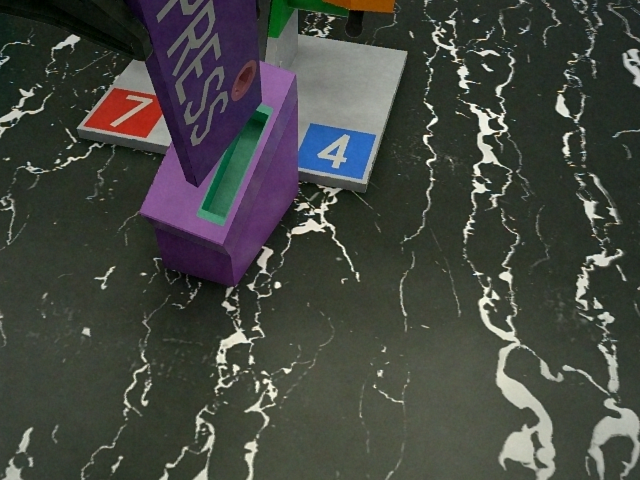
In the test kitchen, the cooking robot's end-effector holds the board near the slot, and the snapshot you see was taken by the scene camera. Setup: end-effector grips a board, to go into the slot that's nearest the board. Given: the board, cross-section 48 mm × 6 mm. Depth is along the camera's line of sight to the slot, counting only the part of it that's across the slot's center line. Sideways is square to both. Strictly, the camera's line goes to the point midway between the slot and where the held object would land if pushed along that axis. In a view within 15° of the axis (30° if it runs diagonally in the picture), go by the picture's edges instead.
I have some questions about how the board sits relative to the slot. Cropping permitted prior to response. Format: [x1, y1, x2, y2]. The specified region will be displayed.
[70, 0, 460, 390]
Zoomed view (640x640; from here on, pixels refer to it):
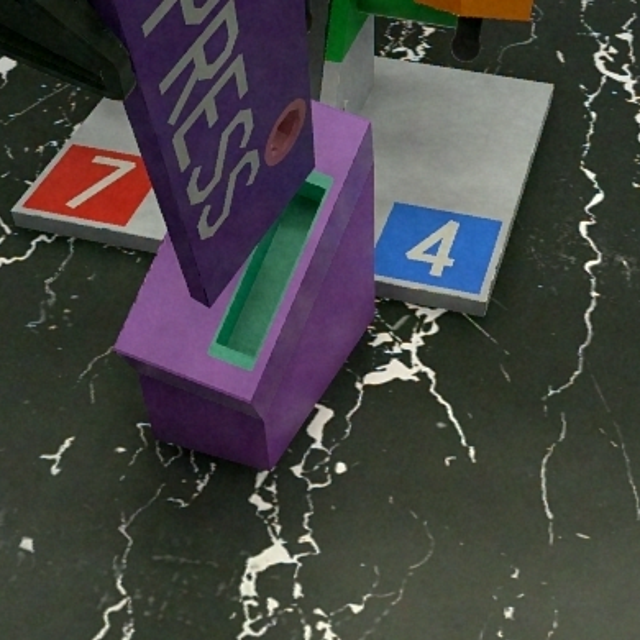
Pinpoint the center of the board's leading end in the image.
[254, 230]
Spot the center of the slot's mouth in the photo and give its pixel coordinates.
[271, 264]
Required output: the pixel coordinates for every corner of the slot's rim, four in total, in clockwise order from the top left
[288, 174], [326, 188], [254, 357], [215, 342]
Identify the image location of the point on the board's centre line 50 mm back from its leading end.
[233, 117]
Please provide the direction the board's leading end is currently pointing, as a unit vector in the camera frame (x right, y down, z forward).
[-0.05, 0.33, 0.94]
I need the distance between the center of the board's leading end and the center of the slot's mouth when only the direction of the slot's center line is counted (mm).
33.6 mm
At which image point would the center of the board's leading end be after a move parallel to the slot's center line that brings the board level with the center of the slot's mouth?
[271, 270]
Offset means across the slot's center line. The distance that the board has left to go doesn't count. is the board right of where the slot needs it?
no
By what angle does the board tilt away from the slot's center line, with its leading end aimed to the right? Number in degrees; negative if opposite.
-5
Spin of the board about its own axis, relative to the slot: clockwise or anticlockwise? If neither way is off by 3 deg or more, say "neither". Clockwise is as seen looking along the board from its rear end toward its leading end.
clockwise
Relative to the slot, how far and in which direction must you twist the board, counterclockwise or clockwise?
Twist it 10° counterclockwise.
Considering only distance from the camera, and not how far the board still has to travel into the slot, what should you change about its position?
Move it farther from the camera
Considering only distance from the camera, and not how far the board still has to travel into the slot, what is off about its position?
It is too close to the camera
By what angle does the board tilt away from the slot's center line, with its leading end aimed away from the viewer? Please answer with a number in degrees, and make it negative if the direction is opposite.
-6
